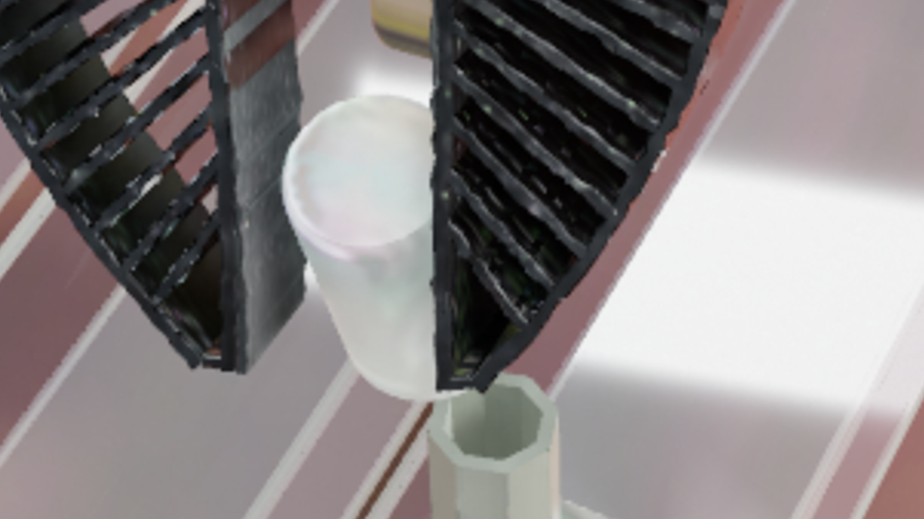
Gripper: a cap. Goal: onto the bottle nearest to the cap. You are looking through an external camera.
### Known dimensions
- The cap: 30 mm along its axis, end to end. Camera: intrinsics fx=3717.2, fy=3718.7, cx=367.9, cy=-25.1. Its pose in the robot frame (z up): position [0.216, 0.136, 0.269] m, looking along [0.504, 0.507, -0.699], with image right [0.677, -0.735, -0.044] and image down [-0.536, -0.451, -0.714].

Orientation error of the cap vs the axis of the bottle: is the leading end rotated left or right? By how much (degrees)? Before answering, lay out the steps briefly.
Leading end at (429, 319)
30 mm back along its center line: (370, 170)
If it were straight, that would be at (418, 92)
The difference has a component of 50.9 px left
At about 11.73 px/mm, that's 50.9 / 11.73 = 4.3 mm
Its upper end leans asin(4.3 / 30) = 8° that way, so its leading end points right
So: 8 deg right
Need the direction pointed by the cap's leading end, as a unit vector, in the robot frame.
[0.28, 0.07, -0.96]
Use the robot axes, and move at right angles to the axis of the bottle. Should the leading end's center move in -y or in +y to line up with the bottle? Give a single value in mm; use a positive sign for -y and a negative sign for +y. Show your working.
Move right ≈ 5.4 mm, along [0.69, -0.73, 0.00]
Move away from the camera ≈ -5.4 mm, along [0.73, 0.69, 0.00]
y: 5.4 × -0.73 + -5.4 × 0.69 = -7.7 mm
So: 7.7
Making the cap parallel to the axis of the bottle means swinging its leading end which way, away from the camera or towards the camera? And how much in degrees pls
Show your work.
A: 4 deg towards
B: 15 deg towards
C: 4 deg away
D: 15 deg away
Leading end at (429, 319)
30 mm back along its center line: (370, 170)
If it were straight, that would be at (418, 92)
The difference has a component of 64.8 px towards the camera
At about 8.56 px/mm, that's 64.8 / 8.56 = 7.6 mm
Its upper end leans asin(7.6 / 30) = 15° that way, so its leading end points away from the camera
So: B
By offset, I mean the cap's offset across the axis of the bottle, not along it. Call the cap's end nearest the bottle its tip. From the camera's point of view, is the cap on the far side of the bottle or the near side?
The far side
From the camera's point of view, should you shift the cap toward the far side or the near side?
The near side
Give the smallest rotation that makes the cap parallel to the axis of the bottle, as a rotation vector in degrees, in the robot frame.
[-4, 16, 0]
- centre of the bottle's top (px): (493, 421)
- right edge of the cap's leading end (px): (517, 310)
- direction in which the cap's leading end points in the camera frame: [0.18, 0.50, 0.85]
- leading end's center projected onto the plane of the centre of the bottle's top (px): (432, 377)
